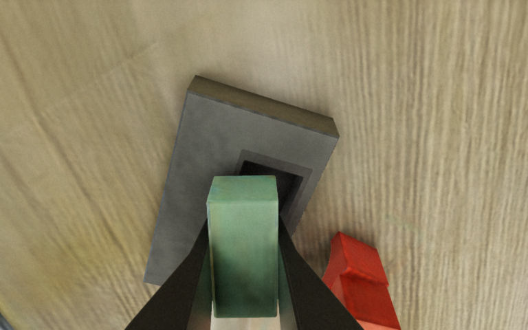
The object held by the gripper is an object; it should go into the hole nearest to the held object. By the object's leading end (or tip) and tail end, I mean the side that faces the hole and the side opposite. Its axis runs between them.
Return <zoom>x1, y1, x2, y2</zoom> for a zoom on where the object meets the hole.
<zoom>130, 80, 360, 310</zoom>
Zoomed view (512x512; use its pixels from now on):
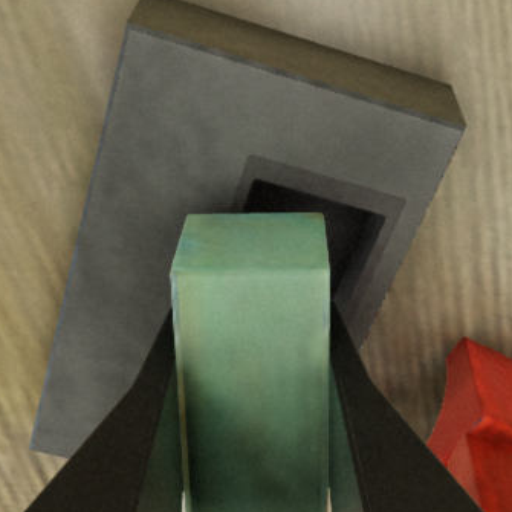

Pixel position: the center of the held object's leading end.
[258, 335]

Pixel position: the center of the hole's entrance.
[279, 303]

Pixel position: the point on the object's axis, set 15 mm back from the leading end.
[256, 371]

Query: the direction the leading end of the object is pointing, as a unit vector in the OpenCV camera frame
[-0.01, -0.33, 0.94]

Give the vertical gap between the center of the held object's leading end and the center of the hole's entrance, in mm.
9

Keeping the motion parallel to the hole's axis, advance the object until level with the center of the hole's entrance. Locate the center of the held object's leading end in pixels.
[260, 311]

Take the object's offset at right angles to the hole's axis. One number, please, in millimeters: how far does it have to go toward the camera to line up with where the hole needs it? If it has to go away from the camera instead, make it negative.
+3 mm

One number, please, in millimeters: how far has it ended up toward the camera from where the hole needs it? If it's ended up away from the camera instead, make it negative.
-3 mm

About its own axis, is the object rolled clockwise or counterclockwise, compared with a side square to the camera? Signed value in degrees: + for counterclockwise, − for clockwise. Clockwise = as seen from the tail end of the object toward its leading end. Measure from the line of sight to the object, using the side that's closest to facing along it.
+5

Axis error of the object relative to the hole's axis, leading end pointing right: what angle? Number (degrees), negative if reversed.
0

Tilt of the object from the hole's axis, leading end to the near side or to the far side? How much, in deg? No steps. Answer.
11 degrees to the far side

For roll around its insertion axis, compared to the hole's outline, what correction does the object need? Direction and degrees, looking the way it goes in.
Clockwise 18°

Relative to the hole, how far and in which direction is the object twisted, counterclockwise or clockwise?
It's twisted 18° counterclockwise.
